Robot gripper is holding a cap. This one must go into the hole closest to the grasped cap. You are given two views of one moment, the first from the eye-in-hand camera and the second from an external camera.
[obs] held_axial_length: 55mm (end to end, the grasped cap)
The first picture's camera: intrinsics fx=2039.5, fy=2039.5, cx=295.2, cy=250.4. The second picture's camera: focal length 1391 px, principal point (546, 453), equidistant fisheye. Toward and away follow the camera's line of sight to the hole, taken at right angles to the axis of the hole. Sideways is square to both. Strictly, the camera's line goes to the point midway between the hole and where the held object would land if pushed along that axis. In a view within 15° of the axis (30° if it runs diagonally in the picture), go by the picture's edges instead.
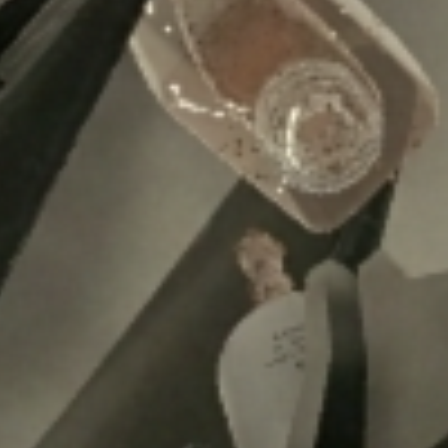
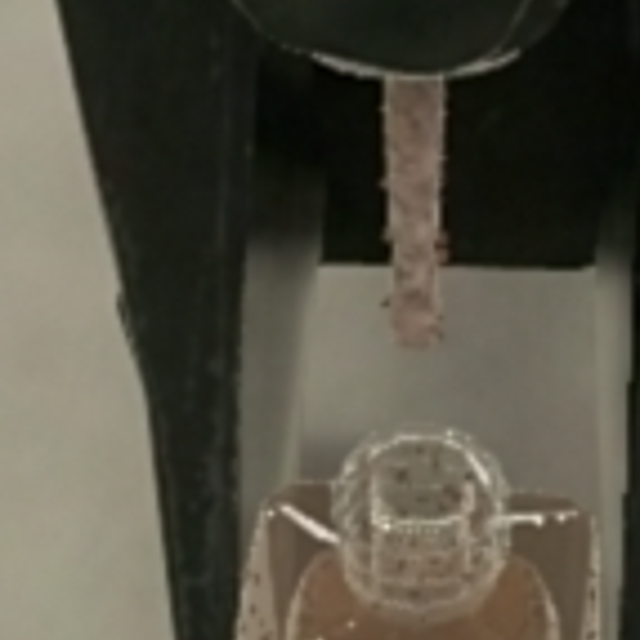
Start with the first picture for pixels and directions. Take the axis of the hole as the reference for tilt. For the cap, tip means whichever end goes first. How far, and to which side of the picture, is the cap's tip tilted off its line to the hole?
3° to the right

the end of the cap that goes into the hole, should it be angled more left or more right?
left

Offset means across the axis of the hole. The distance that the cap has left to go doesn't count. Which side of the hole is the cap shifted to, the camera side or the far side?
The far side, 4.5 mm.

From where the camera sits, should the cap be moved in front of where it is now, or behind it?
in front

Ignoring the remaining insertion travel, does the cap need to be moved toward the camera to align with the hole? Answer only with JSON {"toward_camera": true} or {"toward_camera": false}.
{"toward_camera": true}

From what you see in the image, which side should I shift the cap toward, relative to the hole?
The right
